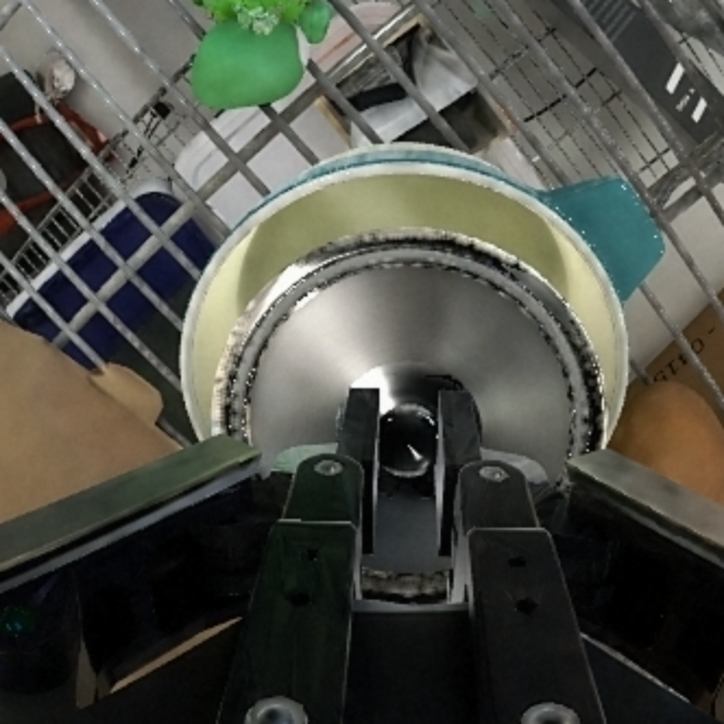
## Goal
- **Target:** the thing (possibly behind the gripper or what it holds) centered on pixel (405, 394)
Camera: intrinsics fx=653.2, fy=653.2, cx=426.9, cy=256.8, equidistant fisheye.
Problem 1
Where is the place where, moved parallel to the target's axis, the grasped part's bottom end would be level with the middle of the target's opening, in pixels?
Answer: x=407, y=394

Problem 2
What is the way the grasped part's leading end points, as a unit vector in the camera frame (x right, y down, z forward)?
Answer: [-0.01, 0.00, 1.00]

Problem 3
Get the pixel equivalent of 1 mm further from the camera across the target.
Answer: 3.2

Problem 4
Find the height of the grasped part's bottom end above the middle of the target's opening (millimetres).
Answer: 16.2

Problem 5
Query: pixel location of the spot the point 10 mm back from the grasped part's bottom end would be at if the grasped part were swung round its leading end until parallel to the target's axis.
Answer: x=409, y=451

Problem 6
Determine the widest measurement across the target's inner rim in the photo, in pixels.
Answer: 434

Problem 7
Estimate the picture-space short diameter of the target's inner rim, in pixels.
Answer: 377

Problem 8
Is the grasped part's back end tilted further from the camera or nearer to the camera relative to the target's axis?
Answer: Nearer

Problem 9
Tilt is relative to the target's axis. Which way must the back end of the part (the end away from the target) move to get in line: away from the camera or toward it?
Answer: Away from the camera

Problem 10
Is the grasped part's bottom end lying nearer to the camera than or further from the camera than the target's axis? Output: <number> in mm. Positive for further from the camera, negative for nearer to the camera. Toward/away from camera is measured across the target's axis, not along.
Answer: +0.1

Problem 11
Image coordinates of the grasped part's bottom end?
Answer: x=408, y=428

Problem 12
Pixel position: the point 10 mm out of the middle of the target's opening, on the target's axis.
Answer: x=405, y=414
